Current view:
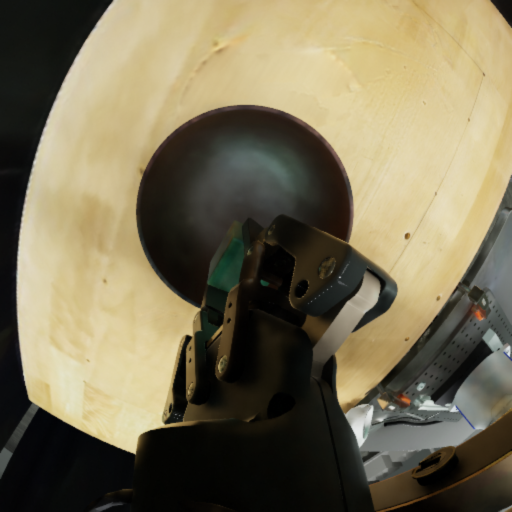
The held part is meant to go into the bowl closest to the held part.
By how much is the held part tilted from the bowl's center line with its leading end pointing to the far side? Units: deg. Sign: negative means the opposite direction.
-14

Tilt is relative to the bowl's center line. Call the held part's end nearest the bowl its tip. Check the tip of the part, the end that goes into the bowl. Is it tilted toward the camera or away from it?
Toward the camera

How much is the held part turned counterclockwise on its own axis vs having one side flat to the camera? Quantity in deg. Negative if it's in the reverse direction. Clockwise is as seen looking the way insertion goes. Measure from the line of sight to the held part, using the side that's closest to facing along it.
-31

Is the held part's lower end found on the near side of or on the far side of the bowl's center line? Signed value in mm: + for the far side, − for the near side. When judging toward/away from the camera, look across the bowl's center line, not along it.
20.4

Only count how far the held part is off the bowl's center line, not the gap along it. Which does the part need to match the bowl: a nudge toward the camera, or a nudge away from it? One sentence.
It needs a nudge toward the camera.
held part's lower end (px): (244, 251)
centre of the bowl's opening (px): (246, 220)
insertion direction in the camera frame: [-0.06, -0.34, 0.94]
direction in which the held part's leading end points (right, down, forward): [-0.07, -0.56, 0.83]
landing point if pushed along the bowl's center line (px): (244, 247)
